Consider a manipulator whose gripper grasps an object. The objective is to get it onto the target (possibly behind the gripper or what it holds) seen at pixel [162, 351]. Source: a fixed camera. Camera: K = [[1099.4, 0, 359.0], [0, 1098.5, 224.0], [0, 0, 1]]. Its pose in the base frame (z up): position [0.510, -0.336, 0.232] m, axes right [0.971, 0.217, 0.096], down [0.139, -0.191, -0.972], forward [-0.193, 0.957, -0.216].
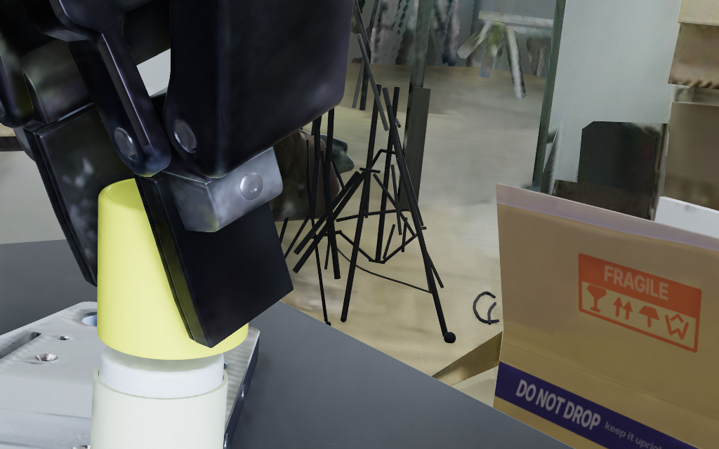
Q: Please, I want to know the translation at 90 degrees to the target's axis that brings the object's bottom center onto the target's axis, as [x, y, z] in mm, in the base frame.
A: [-0.8, -2.9, 0.0]
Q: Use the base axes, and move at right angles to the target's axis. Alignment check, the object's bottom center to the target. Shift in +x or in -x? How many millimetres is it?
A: -x, 0.8 mm
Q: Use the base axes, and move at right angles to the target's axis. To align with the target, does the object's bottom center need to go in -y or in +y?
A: -y
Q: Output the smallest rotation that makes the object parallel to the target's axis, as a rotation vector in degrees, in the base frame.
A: [-4, 1, 0]
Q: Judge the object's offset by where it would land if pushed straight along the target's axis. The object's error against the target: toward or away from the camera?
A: Away
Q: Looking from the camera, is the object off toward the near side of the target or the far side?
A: Far side
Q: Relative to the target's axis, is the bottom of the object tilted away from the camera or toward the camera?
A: away
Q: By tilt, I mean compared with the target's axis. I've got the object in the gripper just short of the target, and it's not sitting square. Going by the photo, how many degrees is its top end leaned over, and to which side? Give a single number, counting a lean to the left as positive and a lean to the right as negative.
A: 2°
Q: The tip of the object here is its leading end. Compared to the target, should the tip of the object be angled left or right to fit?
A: Left.
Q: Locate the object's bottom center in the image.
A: (173, 330)
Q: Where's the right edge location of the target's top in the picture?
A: (225, 353)
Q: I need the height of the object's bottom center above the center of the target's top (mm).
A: 3.7 mm
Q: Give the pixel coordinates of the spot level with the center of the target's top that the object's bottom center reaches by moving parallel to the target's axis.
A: (172, 347)
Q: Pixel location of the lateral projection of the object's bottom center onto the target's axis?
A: (164, 333)
